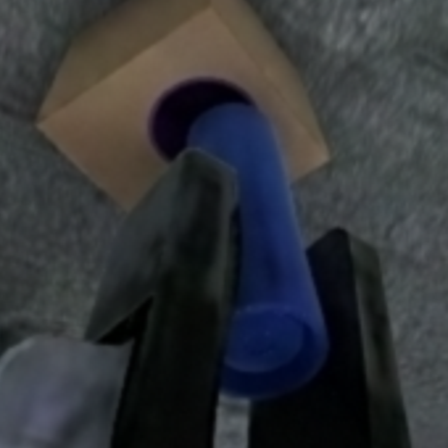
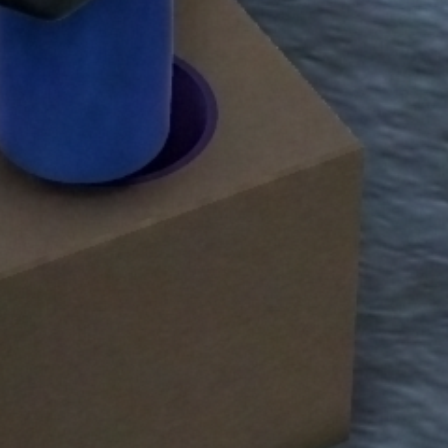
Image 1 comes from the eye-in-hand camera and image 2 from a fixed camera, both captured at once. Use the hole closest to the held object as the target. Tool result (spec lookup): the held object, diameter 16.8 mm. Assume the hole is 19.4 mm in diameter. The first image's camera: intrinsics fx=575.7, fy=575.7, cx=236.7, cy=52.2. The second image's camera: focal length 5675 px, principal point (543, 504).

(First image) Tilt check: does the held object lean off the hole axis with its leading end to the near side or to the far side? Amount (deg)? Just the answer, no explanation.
0°
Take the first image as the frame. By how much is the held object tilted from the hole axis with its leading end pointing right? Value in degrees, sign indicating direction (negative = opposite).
-1
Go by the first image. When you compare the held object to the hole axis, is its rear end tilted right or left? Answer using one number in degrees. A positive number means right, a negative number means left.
1
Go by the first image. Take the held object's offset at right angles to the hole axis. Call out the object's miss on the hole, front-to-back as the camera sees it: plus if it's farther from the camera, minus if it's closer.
+2.1 mm
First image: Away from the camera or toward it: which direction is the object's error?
Away from the camera.
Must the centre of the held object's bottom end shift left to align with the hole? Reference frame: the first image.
yes
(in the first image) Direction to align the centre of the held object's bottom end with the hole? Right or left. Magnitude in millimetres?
left, 4.8 mm
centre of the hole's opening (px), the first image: (204, 127)
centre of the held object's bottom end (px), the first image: (231, 141)
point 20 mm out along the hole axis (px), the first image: (207, 195)
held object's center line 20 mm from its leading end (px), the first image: (241, 213)
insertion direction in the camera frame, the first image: [-0.07, -0.42, 0.91]
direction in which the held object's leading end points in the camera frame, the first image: [-0.09, -0.41, 0.91]
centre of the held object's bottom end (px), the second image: (80, 124)
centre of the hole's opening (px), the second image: (104, 111)
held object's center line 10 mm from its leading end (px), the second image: (81, 43)
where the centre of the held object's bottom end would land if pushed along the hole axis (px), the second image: (80, 144)
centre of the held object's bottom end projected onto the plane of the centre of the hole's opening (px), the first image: (230, 134)
